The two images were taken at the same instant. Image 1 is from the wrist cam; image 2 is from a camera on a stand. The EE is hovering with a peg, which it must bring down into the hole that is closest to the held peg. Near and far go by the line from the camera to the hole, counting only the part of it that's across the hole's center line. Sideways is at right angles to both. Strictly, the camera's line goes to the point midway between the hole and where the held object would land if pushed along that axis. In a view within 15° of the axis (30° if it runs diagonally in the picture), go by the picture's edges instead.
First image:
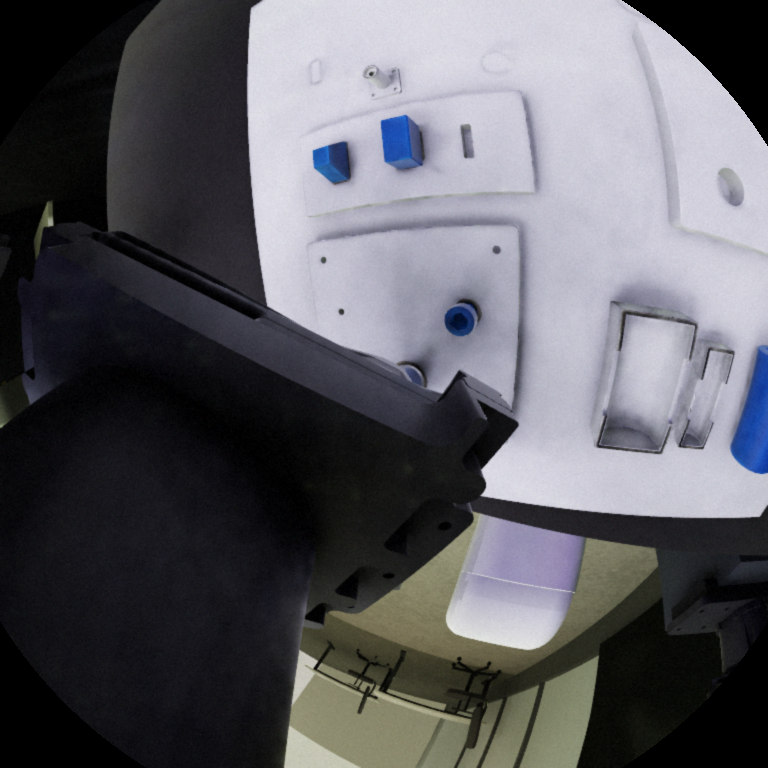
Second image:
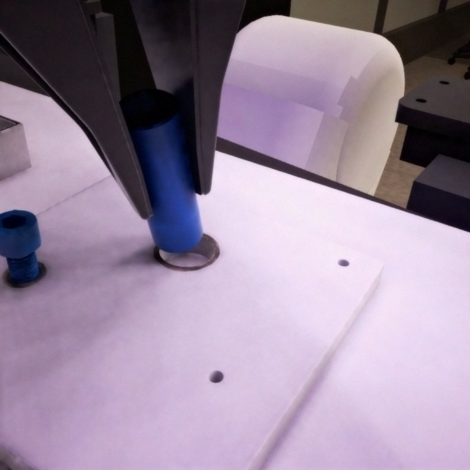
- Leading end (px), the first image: x=407, y=382
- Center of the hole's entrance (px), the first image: x=408, y=380
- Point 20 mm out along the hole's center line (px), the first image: x=393, y=396
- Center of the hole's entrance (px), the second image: x=186, y=249
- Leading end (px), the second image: x=178, y=233
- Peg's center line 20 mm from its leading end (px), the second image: x=166, y=189
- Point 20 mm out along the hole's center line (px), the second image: x=186, y=196
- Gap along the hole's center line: 0.0064 m
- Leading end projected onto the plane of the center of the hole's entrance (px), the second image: x=178, y=250
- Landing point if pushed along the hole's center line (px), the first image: x=411, y=377
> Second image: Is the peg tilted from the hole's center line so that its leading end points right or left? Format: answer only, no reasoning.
Right
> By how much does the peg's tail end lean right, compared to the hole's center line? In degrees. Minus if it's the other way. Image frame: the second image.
-8
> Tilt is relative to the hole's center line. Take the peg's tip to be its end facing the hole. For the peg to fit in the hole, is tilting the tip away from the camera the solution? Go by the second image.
No
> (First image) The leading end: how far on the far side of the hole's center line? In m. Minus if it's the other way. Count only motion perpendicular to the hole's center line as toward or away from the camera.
-0.0027
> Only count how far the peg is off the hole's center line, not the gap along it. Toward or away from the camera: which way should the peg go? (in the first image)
Away from the camera
